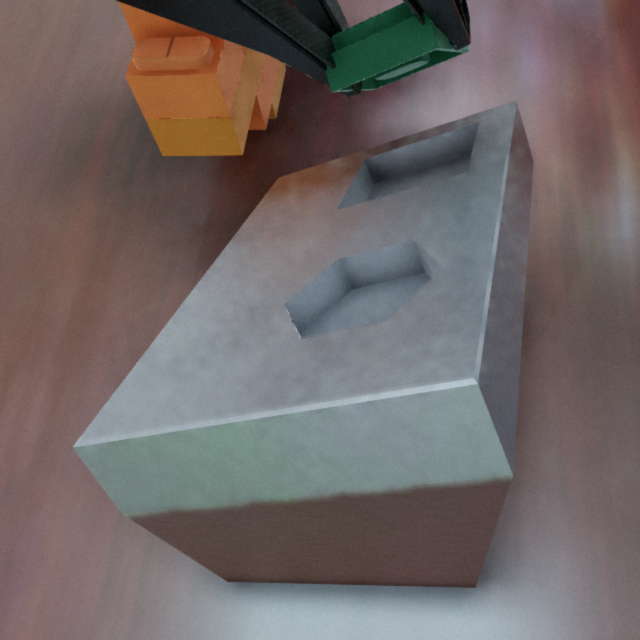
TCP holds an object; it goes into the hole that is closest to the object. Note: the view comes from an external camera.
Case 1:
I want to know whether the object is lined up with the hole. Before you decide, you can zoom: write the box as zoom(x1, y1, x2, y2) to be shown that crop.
zoom(230, 0, 540, 310)
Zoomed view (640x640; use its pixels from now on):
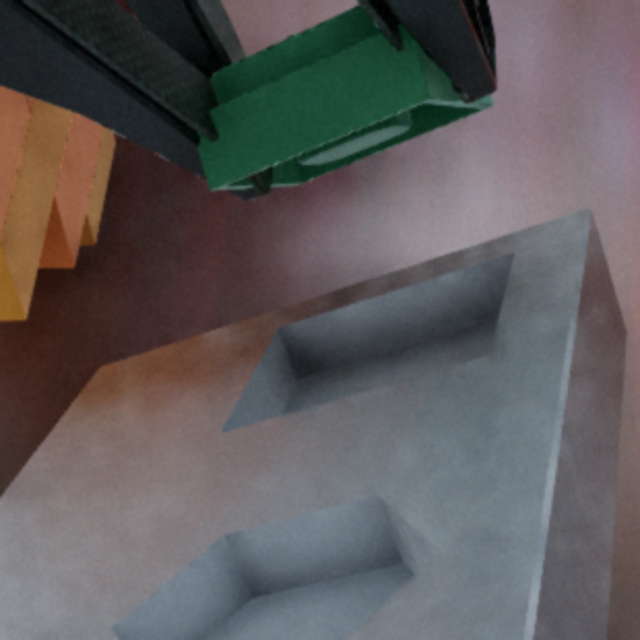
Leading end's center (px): (356, 146)
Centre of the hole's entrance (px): (372, 340)
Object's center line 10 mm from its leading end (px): (334, 72)
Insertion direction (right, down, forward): [0.39, 0.81, 0.44]
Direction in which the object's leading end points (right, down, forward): [0.32, 0.93, 0.17]
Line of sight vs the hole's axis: 72°
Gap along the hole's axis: 20.9 mm
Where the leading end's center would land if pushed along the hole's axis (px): (406, 288)
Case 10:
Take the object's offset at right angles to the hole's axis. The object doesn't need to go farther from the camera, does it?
No, it doesn't.
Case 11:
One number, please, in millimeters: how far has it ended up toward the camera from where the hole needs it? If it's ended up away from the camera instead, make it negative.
-15.8 mm
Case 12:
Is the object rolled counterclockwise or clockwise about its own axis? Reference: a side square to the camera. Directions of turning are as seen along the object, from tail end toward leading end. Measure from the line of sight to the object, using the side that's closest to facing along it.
Clockwise
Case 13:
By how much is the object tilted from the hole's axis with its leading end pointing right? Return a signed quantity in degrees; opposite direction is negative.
-3
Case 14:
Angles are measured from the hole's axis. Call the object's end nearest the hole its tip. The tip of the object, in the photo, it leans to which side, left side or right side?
left
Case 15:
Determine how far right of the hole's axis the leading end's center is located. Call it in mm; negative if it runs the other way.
6.7
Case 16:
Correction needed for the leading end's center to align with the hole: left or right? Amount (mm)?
6.7 mm left
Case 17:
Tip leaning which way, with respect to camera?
Toward the camera.
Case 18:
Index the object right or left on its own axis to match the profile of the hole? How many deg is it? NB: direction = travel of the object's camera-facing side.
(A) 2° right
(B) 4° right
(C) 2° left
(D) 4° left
B
